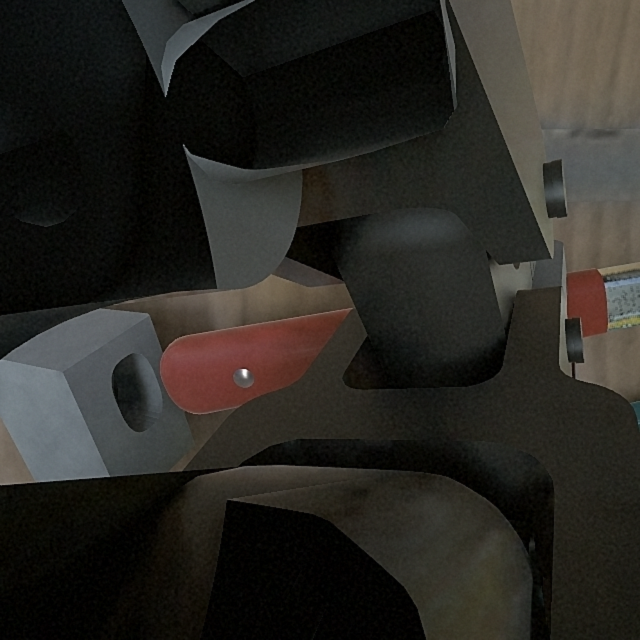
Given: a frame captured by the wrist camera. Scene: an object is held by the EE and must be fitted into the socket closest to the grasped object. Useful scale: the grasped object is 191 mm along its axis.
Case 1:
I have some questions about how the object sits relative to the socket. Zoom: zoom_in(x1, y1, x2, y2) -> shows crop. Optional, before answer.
zoom_in(10, 170, 370, 530)
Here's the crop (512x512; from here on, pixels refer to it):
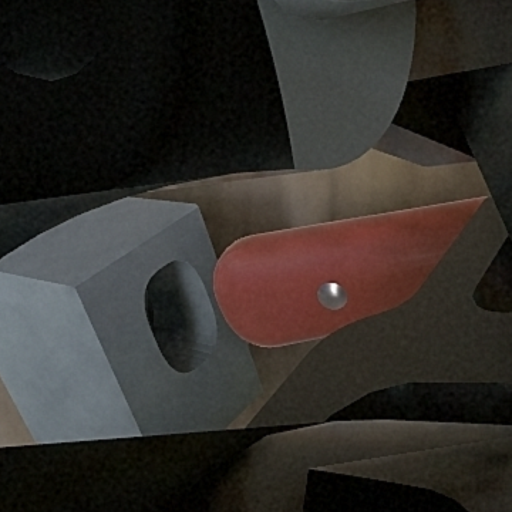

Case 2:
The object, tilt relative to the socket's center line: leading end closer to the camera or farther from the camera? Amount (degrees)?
Closer, 14°

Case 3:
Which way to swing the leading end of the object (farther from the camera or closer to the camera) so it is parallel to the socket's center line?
Farther
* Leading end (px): [223, 298]
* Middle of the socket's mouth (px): [182, 317]
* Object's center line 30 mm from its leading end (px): [414, 265]
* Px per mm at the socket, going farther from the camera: 5.0
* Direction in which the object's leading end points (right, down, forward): [-0.96, 0.18, 0.22]
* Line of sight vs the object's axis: 61°
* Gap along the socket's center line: 6.9 mm
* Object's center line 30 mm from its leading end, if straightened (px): [388, 329]
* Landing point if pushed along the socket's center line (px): [191, 292]
